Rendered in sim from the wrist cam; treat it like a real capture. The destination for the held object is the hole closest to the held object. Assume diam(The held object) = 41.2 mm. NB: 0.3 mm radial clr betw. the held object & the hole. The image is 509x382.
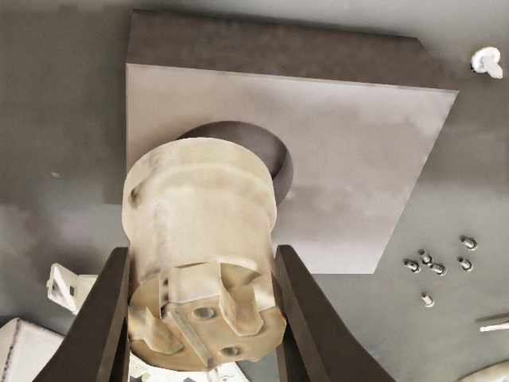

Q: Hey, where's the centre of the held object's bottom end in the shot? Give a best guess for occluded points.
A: (199, 192)

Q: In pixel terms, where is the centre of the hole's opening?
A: (225, 179)

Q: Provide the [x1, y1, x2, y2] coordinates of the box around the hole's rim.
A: [155, 120, 293, 228]

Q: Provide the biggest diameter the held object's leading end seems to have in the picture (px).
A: 149 px

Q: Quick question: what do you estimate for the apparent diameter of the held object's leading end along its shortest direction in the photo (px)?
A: 105 px

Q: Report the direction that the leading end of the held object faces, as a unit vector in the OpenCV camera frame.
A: [-0.11, -0.72, 0.69]

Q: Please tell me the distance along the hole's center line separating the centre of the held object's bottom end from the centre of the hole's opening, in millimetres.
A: 11 mm

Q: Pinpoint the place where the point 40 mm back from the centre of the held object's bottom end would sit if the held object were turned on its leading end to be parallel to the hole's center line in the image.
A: (207, 314)

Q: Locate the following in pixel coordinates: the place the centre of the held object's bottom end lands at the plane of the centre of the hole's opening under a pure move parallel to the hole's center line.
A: (197, 167)

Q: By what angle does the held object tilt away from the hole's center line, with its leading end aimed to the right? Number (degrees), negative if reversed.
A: +1

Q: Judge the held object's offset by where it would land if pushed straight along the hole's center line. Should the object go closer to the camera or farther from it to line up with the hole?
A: Farther

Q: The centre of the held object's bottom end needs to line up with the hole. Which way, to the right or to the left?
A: Right

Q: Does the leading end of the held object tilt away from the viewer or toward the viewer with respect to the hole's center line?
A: Toward

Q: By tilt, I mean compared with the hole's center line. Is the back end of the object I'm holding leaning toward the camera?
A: No.
